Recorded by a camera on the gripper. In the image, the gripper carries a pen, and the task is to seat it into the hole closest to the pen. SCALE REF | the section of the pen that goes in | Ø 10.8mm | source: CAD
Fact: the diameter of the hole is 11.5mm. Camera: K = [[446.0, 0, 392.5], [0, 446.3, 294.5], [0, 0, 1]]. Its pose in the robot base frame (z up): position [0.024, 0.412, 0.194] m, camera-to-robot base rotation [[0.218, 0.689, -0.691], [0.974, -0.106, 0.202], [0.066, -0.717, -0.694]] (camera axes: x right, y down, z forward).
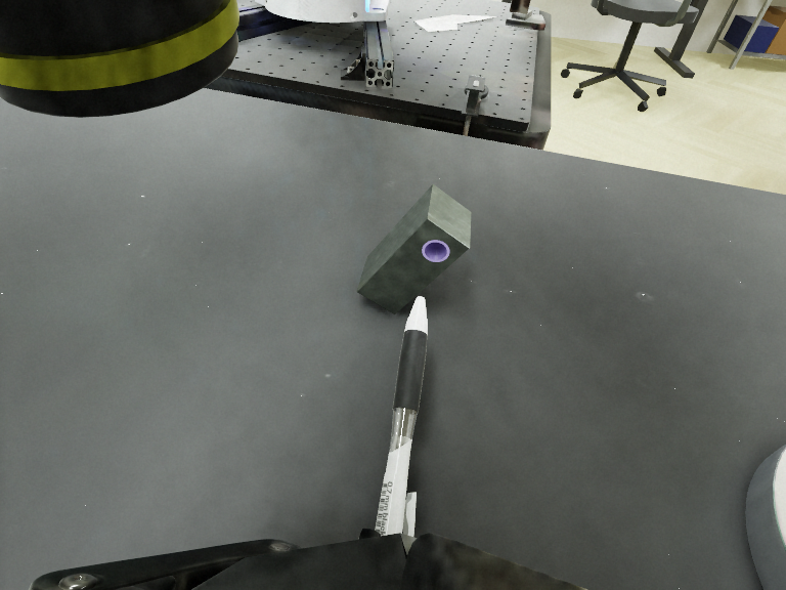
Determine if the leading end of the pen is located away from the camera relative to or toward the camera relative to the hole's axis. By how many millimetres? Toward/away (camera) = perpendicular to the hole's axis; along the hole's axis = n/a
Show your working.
Leading end at (420, 298), hole at (435, 251)
Gap along the axis ≈ 33.3 mm
Pushed straight in, it lands at (427, 254)
Its miss has a component of 4.1 px away from the camera
Scale that way ≈ 1.53 px/mm
Offset = 4.1 / 1.53 = 2.7 mm
=> 2.7 mm away
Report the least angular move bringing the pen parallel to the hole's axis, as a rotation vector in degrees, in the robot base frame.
[-6, -16, -1]
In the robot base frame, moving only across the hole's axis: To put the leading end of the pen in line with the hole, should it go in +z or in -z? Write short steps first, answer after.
Move right ≈ 4.2 mm, along [0.36, 0.93, 0.02]
Move away from the camera ≈ -2.7 mm, along [0.01, 0.02, -1.00]
z: 4.2 × 0.02 + -2.7 × -1.0 = 2.8 mm
=> +z
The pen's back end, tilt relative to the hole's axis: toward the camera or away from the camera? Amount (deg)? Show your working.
If it were straight, the pen would be seen about 44° from end-on
It's seen about 61° from end-on
Its back end leans 61 - 44 = 17° away from the camera, so its leading end points toward the camera
=> 17 degrees away
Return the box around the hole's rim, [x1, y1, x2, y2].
[424, 242, 446, 260]
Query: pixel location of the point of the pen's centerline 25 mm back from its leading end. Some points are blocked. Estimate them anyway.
(413, 347)
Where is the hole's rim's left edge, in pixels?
(424, 249)
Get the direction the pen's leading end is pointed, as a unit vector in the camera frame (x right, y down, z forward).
[0.15, -0.87, 0.48]
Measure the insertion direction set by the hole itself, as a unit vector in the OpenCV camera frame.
[0.15, -0.68, 0.72]
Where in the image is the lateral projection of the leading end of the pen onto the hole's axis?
(430, 295)
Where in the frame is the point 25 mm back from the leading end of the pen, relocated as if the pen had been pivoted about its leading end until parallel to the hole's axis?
(414, 338)
